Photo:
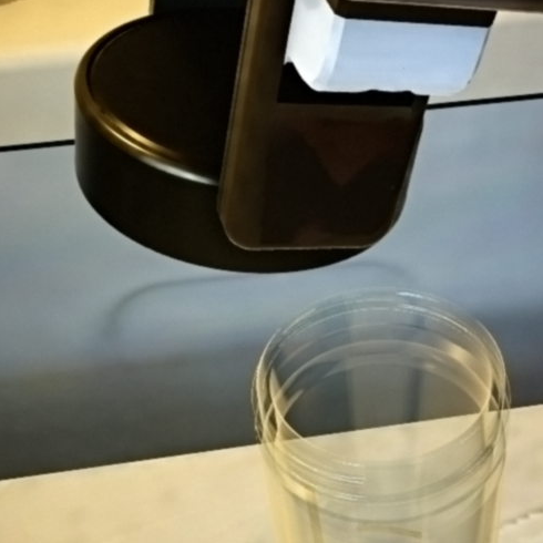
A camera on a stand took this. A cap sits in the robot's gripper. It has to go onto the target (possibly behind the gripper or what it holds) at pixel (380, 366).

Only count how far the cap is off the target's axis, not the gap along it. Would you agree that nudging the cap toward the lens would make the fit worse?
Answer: No
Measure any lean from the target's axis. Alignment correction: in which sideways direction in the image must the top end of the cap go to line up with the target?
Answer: Left
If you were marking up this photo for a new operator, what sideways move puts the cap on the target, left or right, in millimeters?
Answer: Right, 19.7 mm
